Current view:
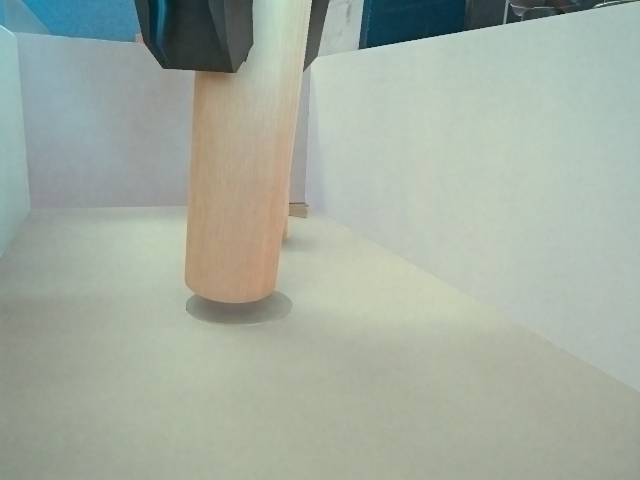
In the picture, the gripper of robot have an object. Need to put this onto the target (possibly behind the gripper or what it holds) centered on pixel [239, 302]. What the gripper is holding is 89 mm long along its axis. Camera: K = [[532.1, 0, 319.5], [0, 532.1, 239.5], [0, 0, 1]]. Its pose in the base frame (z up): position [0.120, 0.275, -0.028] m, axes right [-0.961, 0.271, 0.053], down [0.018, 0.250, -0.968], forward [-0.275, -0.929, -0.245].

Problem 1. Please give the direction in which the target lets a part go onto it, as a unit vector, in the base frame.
[0.00, 0.00, -1.00]
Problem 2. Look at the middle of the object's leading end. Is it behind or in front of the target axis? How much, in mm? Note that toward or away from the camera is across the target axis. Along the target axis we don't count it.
2 mm behind
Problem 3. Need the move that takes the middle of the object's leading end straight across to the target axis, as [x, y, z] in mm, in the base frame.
[-2.7, 2.4, 0.0]
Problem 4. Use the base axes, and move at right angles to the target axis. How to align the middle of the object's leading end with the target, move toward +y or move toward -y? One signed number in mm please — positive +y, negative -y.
2
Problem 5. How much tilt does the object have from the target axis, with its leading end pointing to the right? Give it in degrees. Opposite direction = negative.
-4
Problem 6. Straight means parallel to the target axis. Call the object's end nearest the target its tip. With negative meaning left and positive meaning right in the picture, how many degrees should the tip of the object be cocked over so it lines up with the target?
4°
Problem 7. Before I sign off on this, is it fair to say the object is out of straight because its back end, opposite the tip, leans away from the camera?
No
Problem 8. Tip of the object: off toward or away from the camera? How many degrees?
Away, 9°
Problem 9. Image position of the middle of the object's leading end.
[230, 281]
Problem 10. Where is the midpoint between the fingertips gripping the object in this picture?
[249, 74]
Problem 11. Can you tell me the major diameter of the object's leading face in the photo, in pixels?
92
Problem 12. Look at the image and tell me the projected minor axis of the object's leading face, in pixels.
42
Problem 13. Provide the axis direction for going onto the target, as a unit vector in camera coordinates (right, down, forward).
[-0.05, 0.97, 0.25]
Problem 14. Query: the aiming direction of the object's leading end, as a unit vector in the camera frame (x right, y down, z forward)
[-0.14, 0.91, 0.38]
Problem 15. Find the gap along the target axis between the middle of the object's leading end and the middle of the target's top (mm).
7
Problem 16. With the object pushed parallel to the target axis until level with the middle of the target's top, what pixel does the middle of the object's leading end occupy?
[230, 300]
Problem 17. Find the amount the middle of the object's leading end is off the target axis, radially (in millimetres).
4
